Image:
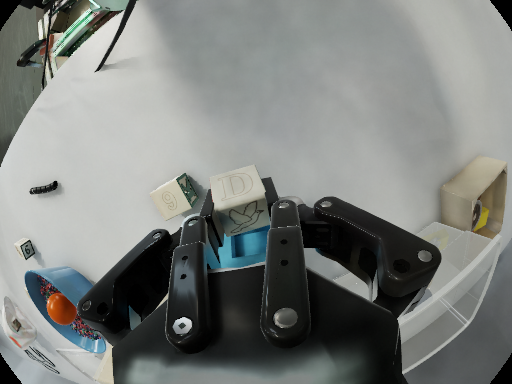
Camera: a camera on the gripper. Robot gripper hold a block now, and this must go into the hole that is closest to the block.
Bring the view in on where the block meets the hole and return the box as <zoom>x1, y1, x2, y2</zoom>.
<zoom>170, 160, 320, 310</zoom>
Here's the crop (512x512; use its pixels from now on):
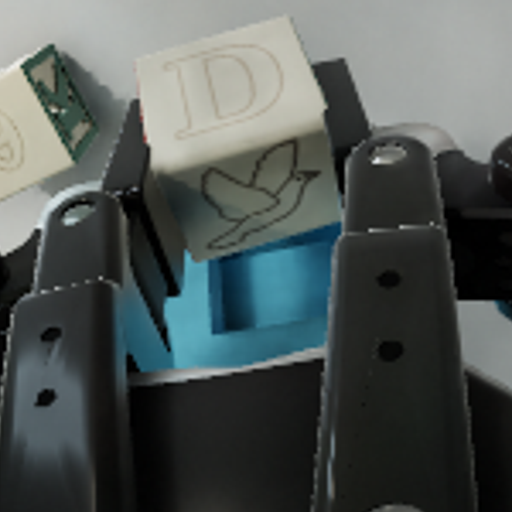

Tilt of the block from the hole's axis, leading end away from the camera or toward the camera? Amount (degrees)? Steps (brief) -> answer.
If it were straight, the block would be seen about 45° from end-on
It's seen about 38° from end-on
Its rear end leans 45 - 38 = 7° toward the camera, so its leading end points away from the camera
Answer: away, 7°

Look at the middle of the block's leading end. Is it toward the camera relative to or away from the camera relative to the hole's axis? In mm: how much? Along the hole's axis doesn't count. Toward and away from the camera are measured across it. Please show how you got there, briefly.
Leading end at (255,187), hole at (277,265)
Gap along the axis ≈ 22.4 mm
Pushed straight in, it lands at (275,254)
Its miss has a component of 11.3 px away from the camera
Scale that way ≈ 3.45 px/mm
Offset = 11.3 / 3.45 = 3.3 mm
Answer: away, 3.3 mm

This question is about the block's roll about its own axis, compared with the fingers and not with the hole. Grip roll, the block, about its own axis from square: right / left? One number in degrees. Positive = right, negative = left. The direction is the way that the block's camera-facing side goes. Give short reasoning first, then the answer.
Across its leading end, its midline runs from (183,208) to (327,165)
Square in the fingers, that would run from (182,200) to (329,173)
So it's rolled about 8° right
Answer: 8

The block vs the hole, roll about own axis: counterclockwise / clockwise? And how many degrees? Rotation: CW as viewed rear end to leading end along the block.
counterclockwise, 7°

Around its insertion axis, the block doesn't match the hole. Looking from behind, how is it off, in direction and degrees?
Counter-clockwise by 7°
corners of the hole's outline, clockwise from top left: (205,227), (336,201), (360,307), (210,335)
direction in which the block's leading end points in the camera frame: [0.14, 0.68, 0.72]
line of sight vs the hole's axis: 38°
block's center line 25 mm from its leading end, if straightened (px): (227,93)
